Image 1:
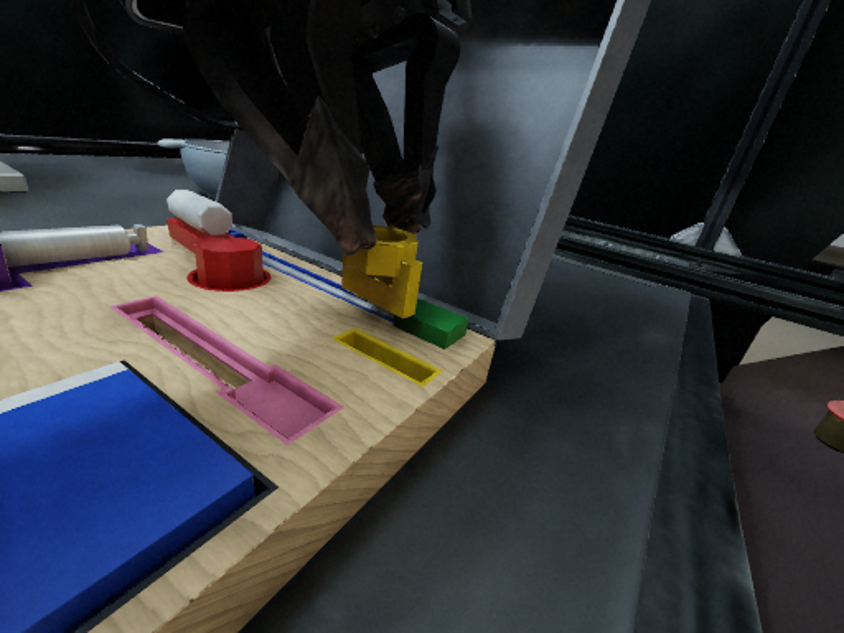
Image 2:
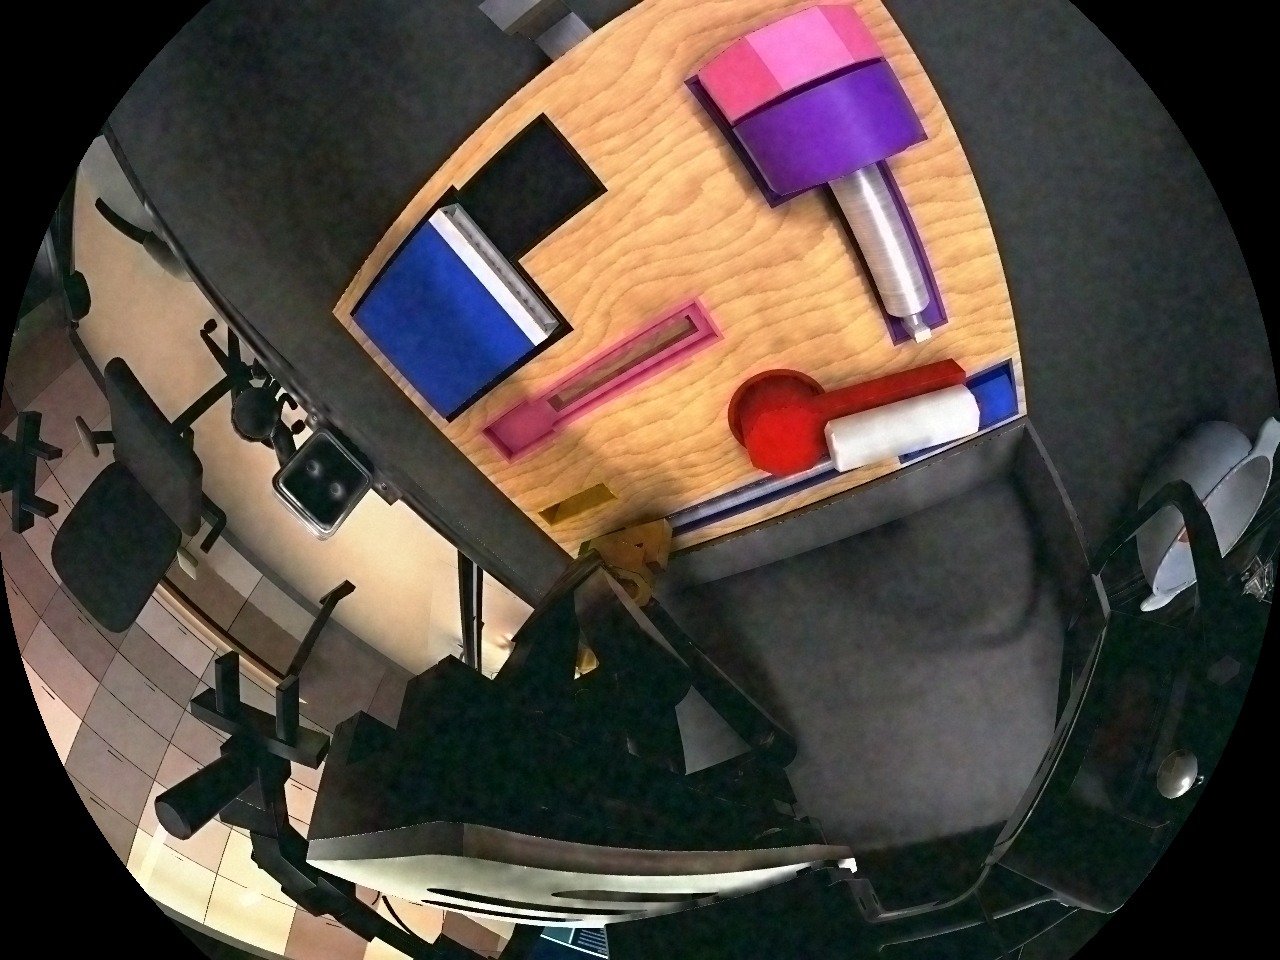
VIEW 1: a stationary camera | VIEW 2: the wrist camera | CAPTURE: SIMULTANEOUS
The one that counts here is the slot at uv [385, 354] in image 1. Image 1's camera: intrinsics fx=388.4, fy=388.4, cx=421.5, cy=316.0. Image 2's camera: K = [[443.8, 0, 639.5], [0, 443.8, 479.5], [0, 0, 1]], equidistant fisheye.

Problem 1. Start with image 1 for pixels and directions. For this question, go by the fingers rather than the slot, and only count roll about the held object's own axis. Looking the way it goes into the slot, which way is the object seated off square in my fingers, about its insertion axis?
Clockwise

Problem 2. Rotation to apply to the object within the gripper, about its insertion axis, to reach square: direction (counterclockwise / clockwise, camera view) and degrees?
counterclockwise, 6°

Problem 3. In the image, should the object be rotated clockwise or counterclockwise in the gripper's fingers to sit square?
counterclockwise

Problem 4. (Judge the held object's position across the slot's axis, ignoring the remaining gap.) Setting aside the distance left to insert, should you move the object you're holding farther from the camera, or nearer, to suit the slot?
Nearer

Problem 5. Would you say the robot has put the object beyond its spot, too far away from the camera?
Yes

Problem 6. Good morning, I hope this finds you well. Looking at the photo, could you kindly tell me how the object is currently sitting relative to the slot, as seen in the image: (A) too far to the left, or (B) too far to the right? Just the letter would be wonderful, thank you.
A

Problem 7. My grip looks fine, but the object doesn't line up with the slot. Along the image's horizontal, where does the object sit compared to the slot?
To the left of it.

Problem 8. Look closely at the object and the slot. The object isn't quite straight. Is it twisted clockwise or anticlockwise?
clockwise
